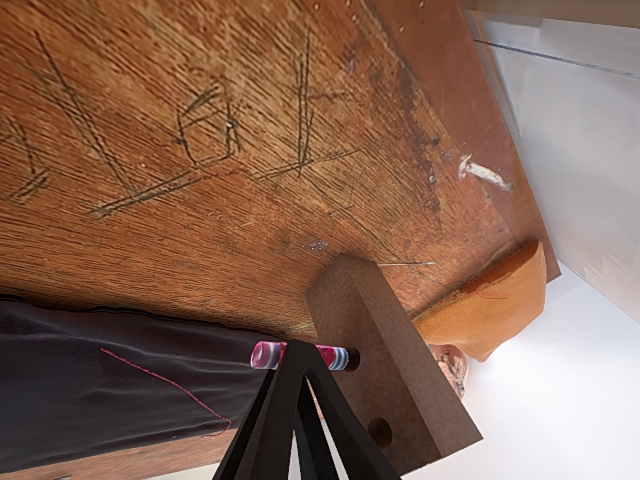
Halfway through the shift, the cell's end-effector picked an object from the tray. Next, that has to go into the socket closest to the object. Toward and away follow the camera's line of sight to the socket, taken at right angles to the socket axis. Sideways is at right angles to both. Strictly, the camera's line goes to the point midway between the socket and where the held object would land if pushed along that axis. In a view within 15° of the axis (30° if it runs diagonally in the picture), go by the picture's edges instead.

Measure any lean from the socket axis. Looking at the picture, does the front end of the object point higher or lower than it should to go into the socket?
lower
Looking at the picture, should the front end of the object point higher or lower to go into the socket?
higher
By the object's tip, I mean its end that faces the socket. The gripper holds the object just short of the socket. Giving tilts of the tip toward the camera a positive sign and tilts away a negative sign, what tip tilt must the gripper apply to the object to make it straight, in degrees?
-1.8°
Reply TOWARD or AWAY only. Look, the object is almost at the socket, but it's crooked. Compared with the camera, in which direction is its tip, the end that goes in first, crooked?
TOWARD
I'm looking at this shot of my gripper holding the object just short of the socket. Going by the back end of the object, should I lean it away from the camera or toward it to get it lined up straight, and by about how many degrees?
Toward the camera, 1.8°
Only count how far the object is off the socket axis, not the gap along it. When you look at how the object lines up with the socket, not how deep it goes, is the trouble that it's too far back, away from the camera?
Yes
